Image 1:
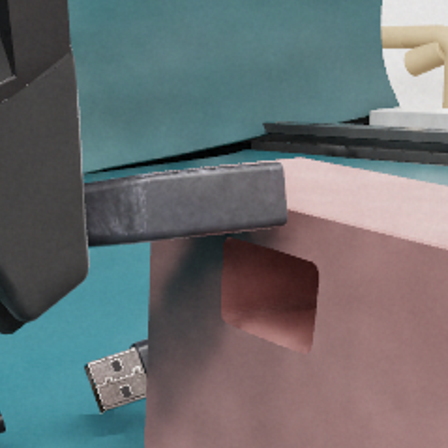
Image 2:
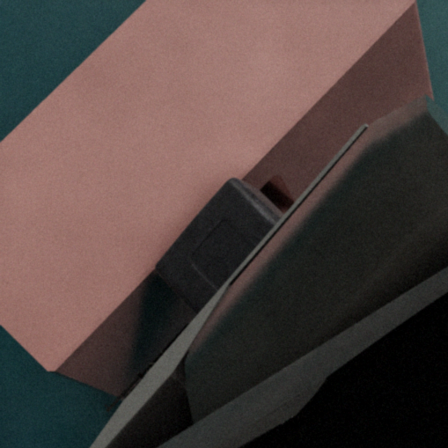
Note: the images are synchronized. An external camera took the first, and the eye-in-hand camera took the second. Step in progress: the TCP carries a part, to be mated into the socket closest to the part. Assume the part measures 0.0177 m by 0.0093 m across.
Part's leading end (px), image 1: [253, 198]
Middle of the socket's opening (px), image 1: [266, 294]
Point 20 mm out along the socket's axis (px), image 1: [153, 311]
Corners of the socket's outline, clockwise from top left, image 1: [223, 234], [320, 263], [312, 358], [219, 321]
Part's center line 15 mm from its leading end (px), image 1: [163, 207]
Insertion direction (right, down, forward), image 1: [0.89, -0.17, 0.42]
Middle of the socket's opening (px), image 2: [239, 239]
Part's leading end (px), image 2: [205, 226]
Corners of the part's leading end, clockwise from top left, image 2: [229, 172], [259, 186], [183, 275], [148, 267]
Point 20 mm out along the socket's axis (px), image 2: [331, 320]
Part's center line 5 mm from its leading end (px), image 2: [228, 249]
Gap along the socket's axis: 1 mm
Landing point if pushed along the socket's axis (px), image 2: [198, 220]
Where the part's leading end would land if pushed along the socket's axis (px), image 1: [261, 197]

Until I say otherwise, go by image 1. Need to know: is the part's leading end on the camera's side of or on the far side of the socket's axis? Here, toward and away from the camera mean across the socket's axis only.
Camera's side

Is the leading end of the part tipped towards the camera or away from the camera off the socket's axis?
Towards

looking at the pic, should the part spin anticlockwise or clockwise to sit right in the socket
clockwise
